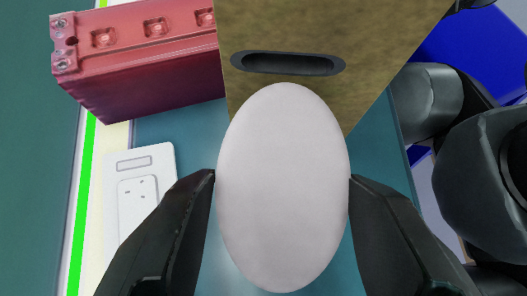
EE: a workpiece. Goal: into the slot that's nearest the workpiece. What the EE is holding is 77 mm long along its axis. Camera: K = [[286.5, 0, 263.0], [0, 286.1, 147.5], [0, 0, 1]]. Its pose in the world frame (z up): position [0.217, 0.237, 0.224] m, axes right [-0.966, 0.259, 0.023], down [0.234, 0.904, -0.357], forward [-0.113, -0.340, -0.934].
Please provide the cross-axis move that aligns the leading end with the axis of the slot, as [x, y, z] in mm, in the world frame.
[0.0, 0.0, -0.3]
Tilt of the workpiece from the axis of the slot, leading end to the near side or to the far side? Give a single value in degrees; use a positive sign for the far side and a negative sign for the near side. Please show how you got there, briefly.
If it were straight, the workpiece would be seen about 56° from end-on
It's seen about 69° from end-on
Its back end leans 69 - 56 = 13° to the far side, so its leading end points to the near side
Final answer: -13
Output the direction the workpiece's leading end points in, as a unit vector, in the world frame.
[-0.30, -0.93, 0.22]
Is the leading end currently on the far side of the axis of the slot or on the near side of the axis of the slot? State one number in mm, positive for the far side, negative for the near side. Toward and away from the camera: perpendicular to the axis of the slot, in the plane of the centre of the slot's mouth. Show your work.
Leading end at (287, 82), slot at (287, 64)
Gap along the axis ≈ 8.8 mm
Pushed straight in, it lands at (287, 63)
Its miss has a component of 0.4 px to the near side
Scale that way ≈ 1.59 px/mm
Offset = 0.4 / 1.59 = 0.3 mm
Final answer: -0.3
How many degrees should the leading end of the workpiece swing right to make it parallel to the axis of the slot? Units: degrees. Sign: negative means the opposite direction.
-1
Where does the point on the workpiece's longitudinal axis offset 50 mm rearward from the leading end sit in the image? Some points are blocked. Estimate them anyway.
(281, 214)
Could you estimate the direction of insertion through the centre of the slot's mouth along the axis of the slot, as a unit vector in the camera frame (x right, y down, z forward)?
[0.05, -0.93, 0.36]
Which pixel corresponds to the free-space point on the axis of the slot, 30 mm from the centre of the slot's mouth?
(285, 132)
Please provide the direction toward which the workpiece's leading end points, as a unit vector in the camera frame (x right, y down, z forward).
[0.05, -0.99, 0.14]
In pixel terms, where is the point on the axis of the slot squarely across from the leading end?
(287, 82)
